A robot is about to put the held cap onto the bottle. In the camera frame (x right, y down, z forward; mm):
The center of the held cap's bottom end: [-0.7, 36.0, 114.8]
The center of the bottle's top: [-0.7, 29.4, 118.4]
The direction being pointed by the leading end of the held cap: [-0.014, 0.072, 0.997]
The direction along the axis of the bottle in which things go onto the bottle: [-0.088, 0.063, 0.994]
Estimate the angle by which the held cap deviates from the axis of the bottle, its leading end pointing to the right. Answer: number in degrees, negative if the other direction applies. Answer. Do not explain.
+4

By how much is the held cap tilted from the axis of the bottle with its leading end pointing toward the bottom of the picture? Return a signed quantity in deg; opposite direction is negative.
+1

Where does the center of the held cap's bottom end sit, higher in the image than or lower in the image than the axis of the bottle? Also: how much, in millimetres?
lower, 7 mm
